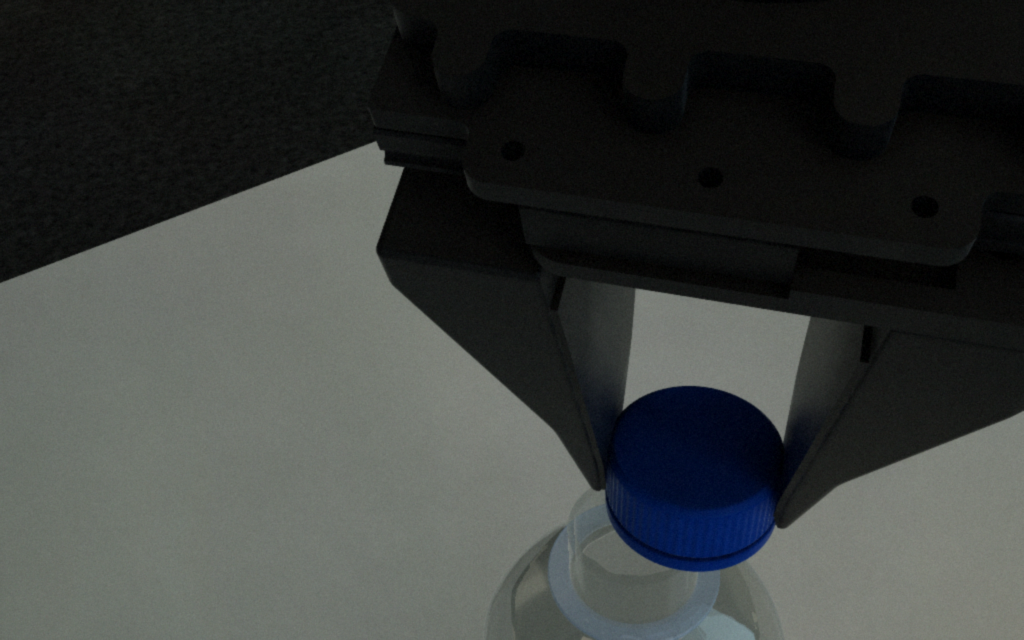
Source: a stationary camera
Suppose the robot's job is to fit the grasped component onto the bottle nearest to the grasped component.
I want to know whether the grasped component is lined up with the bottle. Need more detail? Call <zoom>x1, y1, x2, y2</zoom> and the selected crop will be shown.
<zoom>410, 220, 830, 640</zoom>
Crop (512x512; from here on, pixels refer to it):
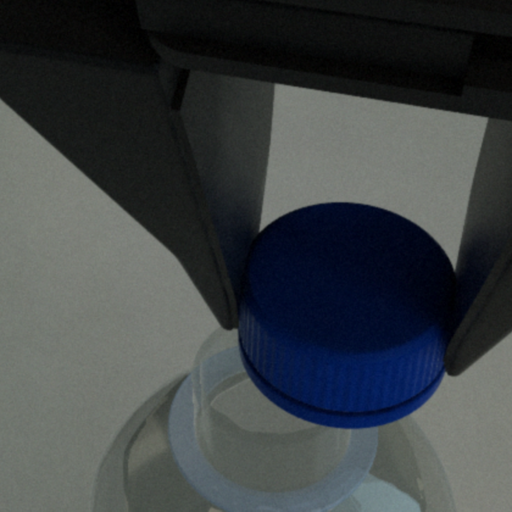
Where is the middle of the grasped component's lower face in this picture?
[341, 342]
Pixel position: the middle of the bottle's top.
[273, 375]
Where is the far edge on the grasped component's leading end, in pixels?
[343, 265]
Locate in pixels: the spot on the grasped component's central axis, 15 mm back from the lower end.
[348, 274]
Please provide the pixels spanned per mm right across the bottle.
6.9
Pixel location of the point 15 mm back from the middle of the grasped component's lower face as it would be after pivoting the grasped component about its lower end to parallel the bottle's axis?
[347, 275]
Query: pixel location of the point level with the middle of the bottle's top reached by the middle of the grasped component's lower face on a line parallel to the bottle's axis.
[340, 359]
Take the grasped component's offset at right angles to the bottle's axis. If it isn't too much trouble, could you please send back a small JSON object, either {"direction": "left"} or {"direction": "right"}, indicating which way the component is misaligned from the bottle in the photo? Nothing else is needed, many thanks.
{"direction": "right"}
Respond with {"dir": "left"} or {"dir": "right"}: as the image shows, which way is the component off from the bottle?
{"dir": "right"}
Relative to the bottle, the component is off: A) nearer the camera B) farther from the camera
B
